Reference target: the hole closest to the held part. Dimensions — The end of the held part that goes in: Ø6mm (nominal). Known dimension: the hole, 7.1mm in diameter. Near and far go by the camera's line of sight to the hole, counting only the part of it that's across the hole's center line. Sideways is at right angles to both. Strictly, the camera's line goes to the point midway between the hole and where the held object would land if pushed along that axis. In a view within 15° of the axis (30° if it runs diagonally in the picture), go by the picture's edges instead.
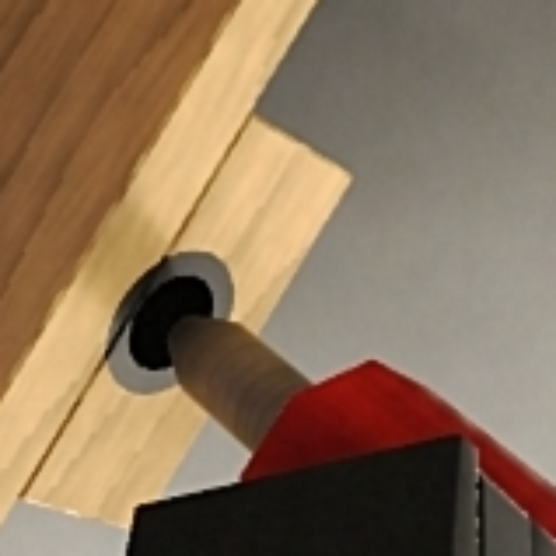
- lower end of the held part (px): [184, 333]
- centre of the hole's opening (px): [171, 323]
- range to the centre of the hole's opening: 13.4 cm
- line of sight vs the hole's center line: 50°
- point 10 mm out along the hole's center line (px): [269, 391]
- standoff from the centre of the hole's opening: 1 mm
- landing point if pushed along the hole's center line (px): [175, 327]
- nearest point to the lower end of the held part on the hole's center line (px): [180, 329]
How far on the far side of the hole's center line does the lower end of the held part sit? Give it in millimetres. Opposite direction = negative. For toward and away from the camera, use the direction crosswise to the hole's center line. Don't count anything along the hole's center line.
1
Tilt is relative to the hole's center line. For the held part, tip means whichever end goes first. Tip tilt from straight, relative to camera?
8° away from the camera.
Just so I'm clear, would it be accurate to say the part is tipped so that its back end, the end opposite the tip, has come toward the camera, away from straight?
Yes
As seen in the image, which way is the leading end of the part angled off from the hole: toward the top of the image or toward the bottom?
top
